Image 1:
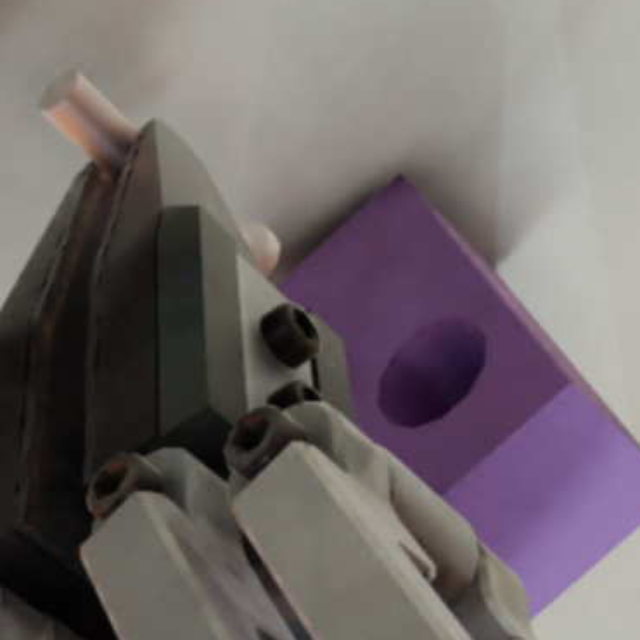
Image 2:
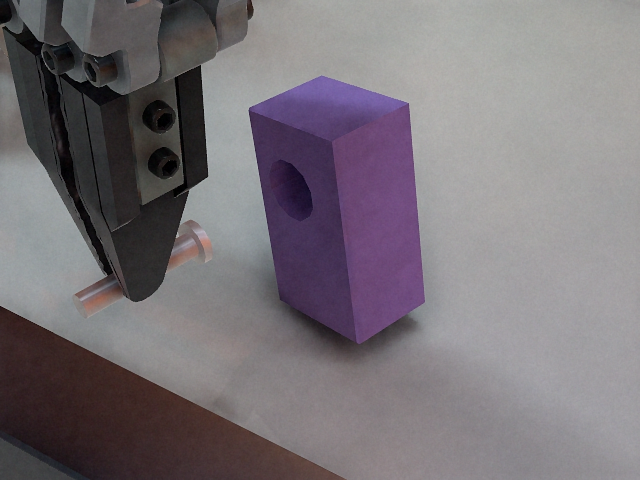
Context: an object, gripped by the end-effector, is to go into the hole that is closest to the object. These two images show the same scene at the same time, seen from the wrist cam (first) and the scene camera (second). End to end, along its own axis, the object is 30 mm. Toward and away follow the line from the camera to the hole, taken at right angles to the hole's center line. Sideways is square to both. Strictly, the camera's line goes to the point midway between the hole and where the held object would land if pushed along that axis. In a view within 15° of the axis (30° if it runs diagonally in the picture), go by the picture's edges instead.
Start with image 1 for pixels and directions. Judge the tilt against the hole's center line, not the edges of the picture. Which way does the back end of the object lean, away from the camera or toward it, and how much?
Away from the camera, 3 degrees.
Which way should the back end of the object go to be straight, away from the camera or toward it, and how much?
Toward the camera, 3 degrees.
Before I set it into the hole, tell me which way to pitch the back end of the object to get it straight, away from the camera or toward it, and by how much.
Toward the camera by 3°
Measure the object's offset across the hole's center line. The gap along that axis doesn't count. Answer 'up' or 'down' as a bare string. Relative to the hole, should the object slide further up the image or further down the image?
up
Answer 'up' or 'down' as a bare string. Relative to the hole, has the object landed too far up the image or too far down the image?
down
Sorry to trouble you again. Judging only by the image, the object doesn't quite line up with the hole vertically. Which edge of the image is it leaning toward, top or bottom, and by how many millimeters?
Bottom, 6 mm
